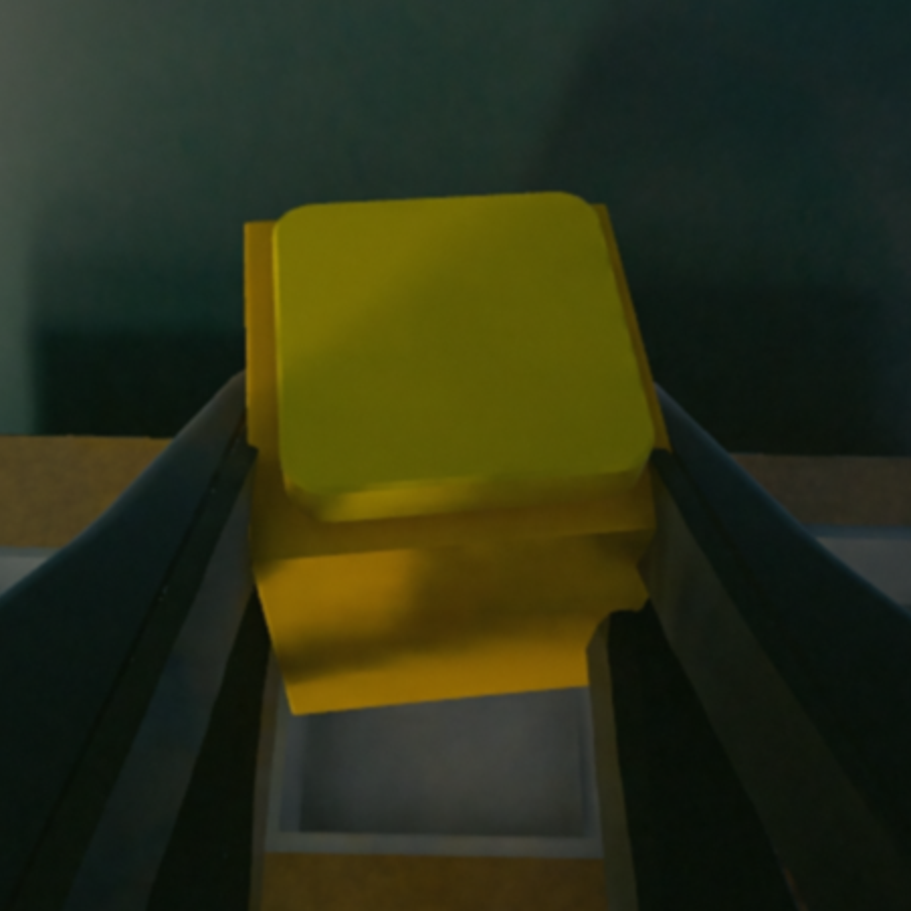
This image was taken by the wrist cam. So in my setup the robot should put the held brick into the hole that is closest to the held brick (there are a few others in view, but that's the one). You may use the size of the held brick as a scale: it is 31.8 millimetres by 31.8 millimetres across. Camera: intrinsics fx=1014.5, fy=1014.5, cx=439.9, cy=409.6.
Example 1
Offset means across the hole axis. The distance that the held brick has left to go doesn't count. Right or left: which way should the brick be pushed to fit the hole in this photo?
It should be pushed to the right.
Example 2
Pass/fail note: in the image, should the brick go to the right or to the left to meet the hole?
To the right
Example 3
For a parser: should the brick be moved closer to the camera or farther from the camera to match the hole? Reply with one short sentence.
It should be moved closer to the camera.
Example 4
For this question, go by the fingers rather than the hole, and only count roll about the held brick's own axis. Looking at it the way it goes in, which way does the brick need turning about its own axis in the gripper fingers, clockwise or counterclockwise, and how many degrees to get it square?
7° clockwise
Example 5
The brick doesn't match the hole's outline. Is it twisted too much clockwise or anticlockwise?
anticlockwise
